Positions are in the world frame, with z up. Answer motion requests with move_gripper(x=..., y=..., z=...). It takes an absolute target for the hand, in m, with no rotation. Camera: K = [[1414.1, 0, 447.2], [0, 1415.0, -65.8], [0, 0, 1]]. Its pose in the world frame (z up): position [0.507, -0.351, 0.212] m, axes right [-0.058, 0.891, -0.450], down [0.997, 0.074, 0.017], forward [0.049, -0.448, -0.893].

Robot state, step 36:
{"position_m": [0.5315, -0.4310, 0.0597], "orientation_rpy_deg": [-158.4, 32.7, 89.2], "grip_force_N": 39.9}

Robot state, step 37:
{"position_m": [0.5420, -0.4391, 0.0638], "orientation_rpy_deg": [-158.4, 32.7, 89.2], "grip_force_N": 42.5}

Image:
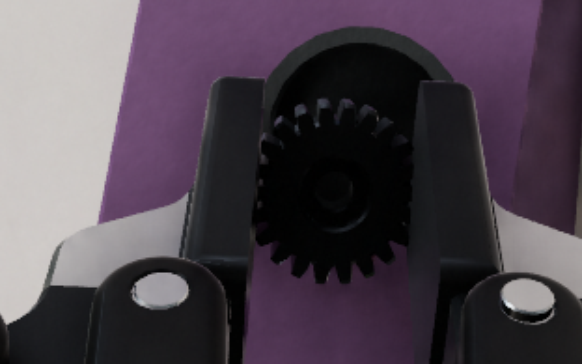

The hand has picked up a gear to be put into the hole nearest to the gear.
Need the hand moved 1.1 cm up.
move_gripper(x=0.5420, y=-0.4391, z=0.0748)

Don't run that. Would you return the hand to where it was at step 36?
move_gripper(x=0.5315, y=-0.4310, z=0.0597)

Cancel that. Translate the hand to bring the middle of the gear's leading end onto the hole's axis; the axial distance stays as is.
move_gripper(x=0.5359, y=-0.4370, z=0.0615)
